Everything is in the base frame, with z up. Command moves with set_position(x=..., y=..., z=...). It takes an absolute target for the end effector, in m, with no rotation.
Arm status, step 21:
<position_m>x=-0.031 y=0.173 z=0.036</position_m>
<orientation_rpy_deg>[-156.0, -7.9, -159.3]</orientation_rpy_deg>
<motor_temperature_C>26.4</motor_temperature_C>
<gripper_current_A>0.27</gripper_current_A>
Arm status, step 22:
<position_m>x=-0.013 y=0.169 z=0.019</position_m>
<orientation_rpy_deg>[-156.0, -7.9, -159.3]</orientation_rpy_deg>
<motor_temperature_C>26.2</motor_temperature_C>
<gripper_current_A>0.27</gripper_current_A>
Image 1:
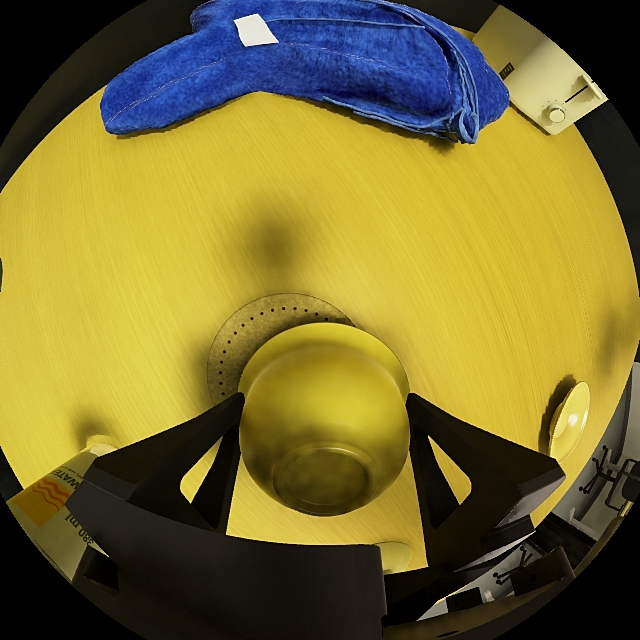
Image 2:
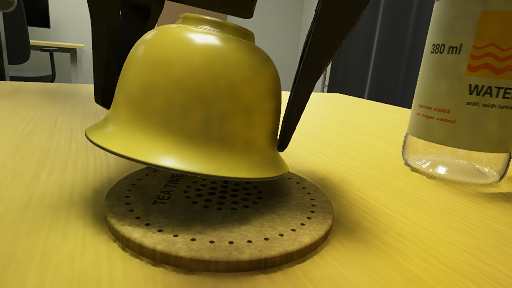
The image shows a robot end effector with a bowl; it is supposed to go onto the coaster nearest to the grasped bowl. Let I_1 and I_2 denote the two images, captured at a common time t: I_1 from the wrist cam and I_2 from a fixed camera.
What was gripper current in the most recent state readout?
0.27 A
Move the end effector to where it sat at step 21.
set_position(x=-0.031, y=0.173, z=0.036)
